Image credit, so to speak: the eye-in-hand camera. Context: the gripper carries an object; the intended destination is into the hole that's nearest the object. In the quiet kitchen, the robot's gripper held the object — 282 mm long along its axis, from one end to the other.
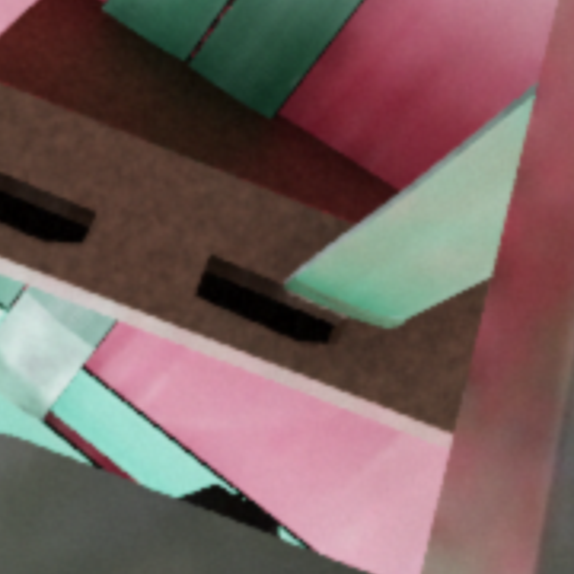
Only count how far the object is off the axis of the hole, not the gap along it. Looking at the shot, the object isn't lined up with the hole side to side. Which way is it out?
Right
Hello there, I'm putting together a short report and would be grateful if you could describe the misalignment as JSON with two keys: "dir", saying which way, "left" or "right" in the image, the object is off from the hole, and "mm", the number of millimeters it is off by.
{"dir": "right", "mm": 8.4}
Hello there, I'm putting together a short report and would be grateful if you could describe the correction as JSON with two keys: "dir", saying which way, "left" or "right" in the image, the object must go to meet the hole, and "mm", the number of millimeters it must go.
{"dir": "left", "mm": 8.4}
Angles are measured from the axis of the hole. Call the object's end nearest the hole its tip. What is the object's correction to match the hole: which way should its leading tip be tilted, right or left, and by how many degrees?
Right, 3 degrees
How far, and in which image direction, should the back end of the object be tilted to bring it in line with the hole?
3° to the left
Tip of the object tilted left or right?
Left
